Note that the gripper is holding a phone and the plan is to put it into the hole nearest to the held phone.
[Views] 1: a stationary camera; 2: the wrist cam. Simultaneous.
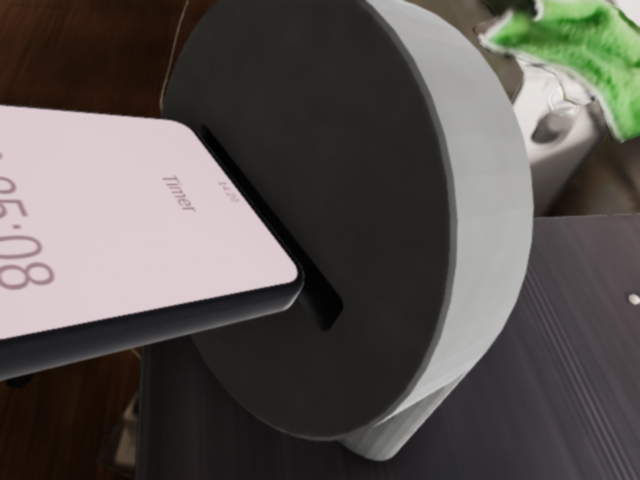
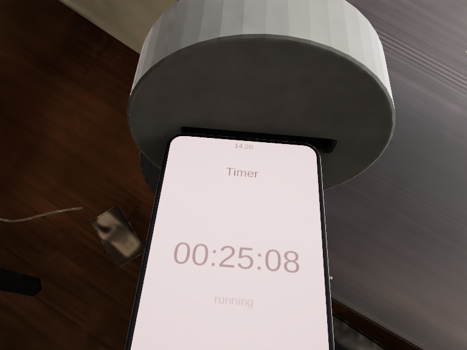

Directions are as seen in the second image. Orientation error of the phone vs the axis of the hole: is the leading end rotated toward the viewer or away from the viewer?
away
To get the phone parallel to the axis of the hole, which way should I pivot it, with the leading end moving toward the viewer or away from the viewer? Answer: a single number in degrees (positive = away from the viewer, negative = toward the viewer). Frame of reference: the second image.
-2.9
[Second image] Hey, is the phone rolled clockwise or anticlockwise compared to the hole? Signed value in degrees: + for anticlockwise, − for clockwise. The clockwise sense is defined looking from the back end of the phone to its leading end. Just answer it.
0.7
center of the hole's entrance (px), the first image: [257, 217]
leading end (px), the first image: [241, 203]
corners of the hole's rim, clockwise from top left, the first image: [202, 120], [346, 304], [325, 335], [191, 153]
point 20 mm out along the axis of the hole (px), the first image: [195, 225]
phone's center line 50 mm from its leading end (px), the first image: [59, 212]
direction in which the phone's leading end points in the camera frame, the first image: [0.70, -0.09, 0.71]
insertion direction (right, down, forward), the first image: [0.72, -0.13, 0.68]
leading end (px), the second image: [243, 142]
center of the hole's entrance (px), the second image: [257, 140]
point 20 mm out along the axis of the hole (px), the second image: [256, 174]
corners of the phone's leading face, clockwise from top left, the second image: [176, 130], [312, 141], [308, 152], [177, 142]
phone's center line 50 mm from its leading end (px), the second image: [237, 233]
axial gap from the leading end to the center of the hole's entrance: 1.4 mm
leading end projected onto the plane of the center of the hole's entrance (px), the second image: [243, 139]
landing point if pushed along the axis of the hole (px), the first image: [245, 203]
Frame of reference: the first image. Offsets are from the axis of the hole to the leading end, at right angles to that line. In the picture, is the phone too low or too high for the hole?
It's too high in the picture.
